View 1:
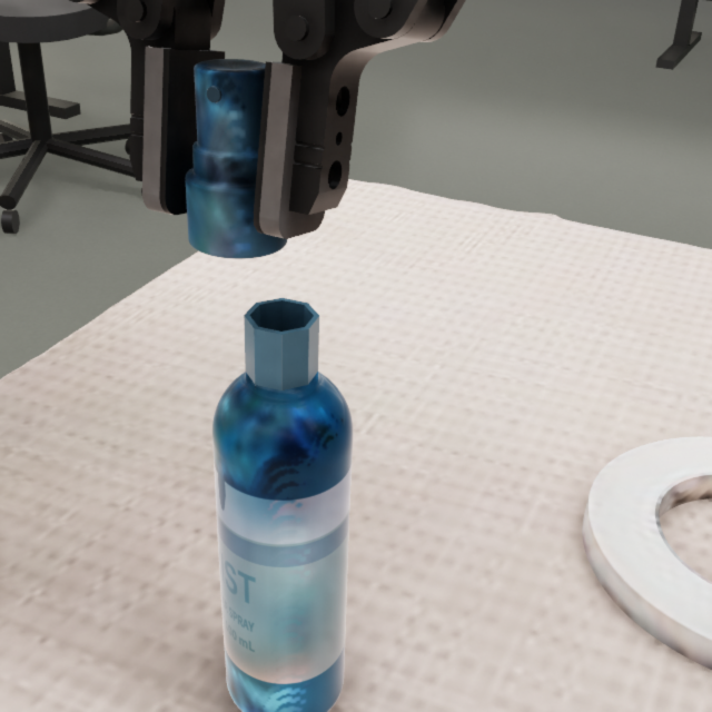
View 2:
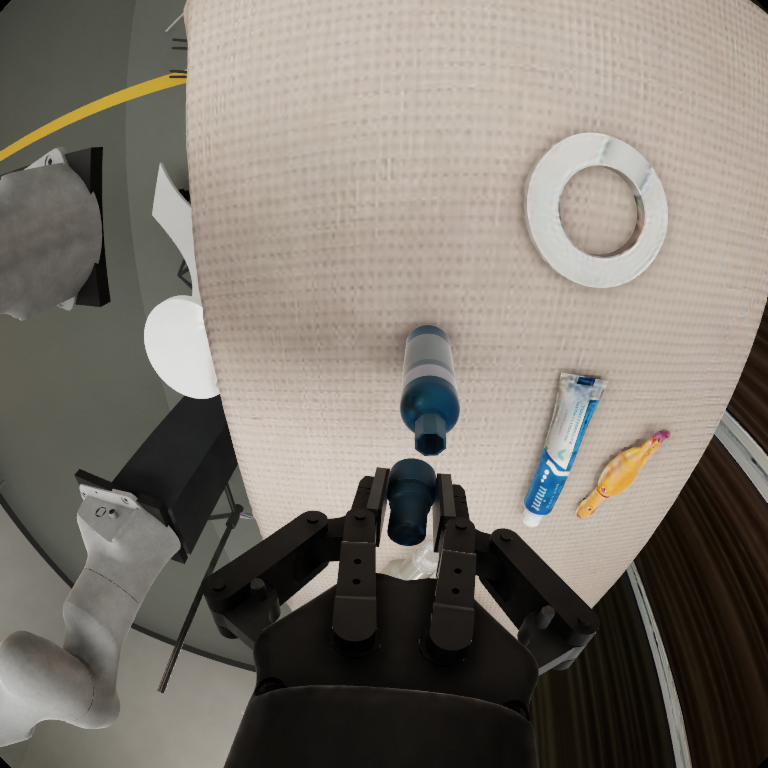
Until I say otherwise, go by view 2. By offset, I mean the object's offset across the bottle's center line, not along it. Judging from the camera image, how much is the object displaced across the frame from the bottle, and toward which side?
9 mm toward the left

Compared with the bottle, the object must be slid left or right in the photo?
Right

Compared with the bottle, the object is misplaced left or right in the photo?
Left

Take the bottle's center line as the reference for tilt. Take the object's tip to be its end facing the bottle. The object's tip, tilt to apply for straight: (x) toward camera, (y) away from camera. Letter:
x

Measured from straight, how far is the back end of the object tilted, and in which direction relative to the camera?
3°, toward the camera

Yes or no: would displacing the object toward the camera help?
Yes

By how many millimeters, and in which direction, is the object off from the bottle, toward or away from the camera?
5 mm away from the camera

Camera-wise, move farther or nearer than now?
Nearer
